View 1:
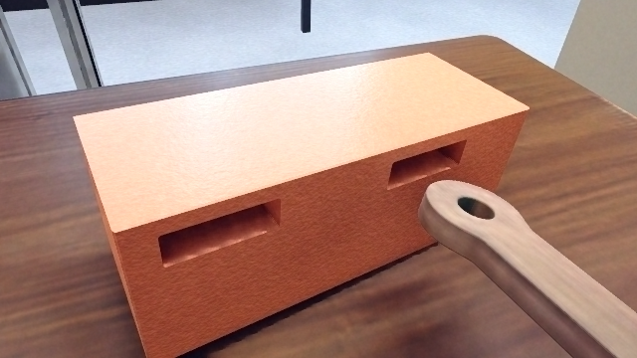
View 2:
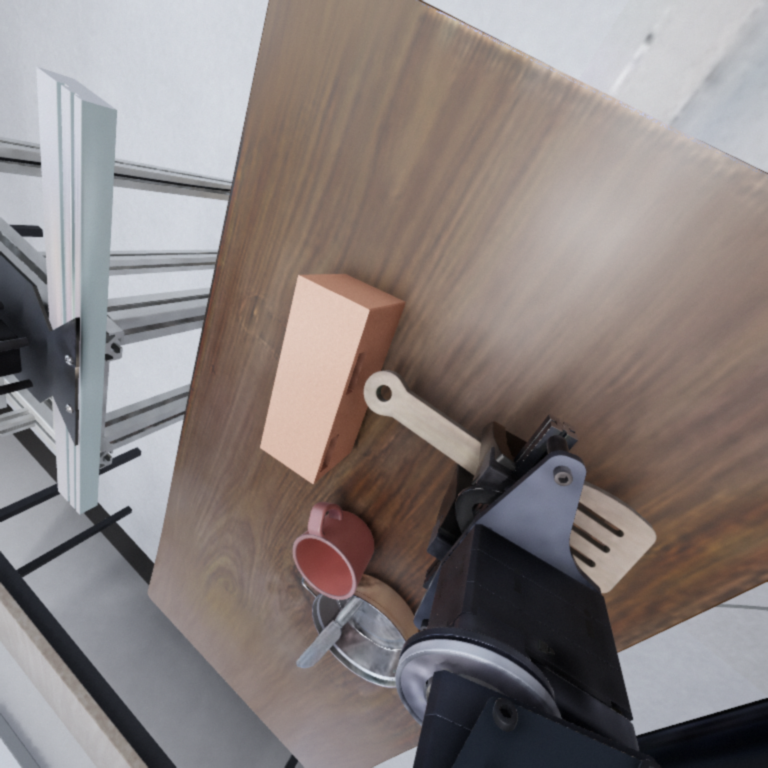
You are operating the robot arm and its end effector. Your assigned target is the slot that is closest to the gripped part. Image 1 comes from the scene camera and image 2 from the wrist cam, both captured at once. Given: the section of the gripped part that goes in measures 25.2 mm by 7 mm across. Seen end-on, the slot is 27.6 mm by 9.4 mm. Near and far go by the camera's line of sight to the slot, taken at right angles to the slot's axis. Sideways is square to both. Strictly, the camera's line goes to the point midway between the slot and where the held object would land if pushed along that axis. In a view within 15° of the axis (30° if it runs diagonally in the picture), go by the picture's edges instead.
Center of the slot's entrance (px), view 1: x=428, y=164
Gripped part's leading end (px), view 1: x=438, y=190
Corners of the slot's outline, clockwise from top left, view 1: x=392, y=162, x=467, y=139, x=458, y=165, x=386, y=190
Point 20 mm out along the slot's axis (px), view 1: x=481, y=206
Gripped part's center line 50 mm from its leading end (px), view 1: x=605, y=334
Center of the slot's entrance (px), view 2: x=356, y=373
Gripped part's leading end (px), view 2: x=368, y=380
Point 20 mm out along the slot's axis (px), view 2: x=385, y=389
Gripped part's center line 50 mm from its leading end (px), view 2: x=440, y=431
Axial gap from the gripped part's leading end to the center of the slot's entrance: 0.75 cm
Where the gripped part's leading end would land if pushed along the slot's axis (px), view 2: x=358, y=374
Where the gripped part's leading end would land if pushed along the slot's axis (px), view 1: x=420, y=175

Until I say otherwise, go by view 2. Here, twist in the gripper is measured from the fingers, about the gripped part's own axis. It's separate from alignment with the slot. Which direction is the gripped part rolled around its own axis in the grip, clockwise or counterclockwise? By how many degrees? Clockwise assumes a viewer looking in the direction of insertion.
Clockwise, 12 degrees

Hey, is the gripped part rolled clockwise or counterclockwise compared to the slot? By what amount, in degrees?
Clockwise, 11 degrees

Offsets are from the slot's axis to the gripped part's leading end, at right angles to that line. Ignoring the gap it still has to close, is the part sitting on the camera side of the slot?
No

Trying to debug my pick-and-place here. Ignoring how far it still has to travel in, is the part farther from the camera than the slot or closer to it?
Farther

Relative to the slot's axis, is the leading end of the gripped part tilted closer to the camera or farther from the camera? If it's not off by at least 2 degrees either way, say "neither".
neither

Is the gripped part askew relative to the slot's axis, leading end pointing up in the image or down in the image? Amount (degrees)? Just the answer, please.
Up, 6 degrees
